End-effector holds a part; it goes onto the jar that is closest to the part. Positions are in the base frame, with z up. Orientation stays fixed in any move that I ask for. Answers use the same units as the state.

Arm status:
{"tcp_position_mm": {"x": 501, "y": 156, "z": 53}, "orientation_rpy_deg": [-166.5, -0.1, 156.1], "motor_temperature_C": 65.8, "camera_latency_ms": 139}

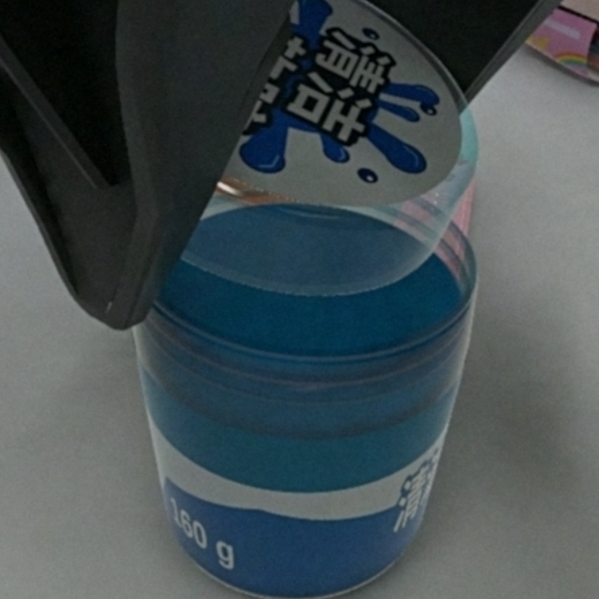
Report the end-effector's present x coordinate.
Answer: 501
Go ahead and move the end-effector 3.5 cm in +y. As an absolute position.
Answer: {"x": 501, "y": 191, "z": 53}
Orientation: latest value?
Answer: [-166.5, -0.1, 156.1]
